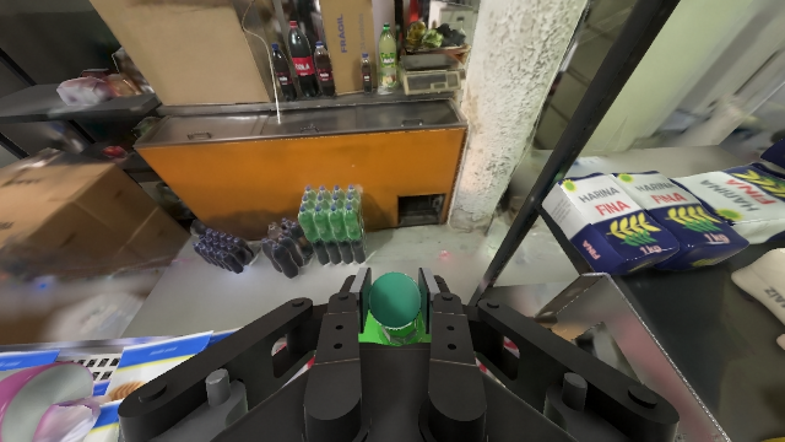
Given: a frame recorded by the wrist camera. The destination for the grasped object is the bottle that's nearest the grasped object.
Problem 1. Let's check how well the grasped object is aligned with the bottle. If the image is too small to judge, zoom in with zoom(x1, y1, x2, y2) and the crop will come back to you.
zoom(330, 240, 460, 370)
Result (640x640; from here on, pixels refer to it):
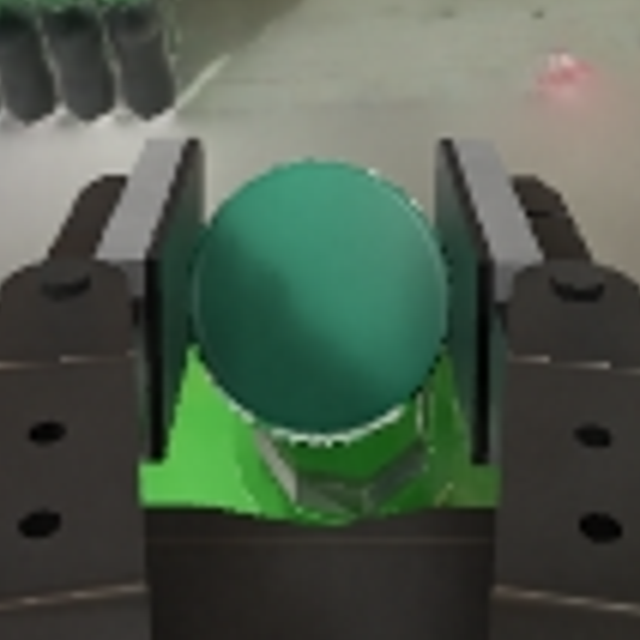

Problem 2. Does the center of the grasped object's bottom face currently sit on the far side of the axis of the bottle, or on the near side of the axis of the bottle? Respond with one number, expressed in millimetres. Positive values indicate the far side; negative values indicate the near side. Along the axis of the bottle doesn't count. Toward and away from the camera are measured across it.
2

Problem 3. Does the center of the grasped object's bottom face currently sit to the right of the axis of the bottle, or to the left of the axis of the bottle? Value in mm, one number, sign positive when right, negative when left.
-3

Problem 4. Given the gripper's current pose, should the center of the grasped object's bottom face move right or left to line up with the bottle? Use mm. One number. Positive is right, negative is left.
3

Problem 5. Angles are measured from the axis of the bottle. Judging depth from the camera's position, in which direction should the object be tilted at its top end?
Away from the camera's position

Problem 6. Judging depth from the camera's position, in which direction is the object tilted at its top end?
Toward the camera's position
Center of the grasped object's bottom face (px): (318, 307)
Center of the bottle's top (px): (344, 391)
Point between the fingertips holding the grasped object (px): (320, 230)
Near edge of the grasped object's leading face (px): (319, 445)
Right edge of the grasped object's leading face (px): (444, 306)
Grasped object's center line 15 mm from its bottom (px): (318, 292)
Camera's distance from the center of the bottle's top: 17.6 cm
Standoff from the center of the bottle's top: 22 mm
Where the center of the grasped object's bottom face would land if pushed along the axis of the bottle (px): (321, 374)
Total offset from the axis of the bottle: 4 mm
